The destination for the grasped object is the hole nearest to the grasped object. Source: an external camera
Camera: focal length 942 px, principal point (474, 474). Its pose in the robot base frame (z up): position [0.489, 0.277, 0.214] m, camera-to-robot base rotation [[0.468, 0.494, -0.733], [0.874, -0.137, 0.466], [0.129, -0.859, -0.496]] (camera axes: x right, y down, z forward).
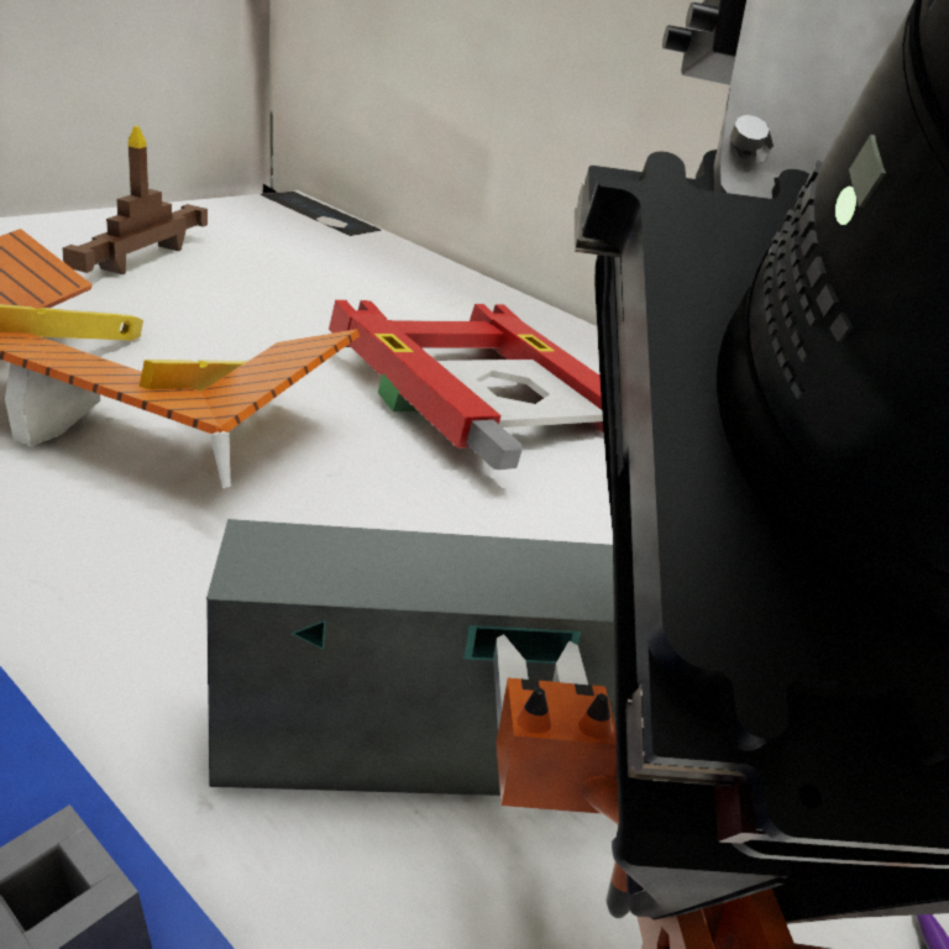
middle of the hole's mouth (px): (522, 645)
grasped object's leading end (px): (534, 647)
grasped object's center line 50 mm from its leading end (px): (556, 780)
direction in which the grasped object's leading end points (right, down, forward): [-0.03, -0.39, 0.92]
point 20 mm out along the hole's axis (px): (532, 700)
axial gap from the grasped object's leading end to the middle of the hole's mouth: 1.3 mm
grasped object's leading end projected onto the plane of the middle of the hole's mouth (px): (534, 644)
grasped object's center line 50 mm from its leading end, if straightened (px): (565, 804)
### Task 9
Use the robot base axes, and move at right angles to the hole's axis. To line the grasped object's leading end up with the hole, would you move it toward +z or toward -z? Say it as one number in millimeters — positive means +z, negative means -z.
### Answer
-0.5
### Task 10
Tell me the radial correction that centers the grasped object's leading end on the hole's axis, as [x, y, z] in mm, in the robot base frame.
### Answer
[-1.2, -2.8, -0.5]
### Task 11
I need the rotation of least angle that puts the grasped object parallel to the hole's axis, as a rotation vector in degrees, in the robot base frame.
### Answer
[3, 7, 3]
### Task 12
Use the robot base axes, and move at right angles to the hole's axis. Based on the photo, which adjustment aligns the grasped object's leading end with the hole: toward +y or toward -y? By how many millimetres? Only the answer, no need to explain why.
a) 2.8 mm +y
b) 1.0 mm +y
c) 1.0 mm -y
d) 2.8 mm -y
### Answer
d
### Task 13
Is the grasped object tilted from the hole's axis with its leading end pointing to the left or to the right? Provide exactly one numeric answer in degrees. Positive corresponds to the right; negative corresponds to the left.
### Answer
+1.0
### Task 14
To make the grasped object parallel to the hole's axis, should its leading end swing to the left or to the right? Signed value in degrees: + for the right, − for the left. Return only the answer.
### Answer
-1.0
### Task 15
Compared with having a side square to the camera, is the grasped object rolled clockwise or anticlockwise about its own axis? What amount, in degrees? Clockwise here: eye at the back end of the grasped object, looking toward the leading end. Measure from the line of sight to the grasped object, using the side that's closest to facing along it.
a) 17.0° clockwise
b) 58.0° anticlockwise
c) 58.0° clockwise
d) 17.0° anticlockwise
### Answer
a
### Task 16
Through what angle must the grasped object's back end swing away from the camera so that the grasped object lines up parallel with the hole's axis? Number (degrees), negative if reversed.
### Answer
+8.1
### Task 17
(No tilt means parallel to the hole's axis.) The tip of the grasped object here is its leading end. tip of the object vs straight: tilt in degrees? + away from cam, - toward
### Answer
+8.1°
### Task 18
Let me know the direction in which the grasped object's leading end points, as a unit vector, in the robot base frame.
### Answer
[-0.88, 0.45, -0.13]
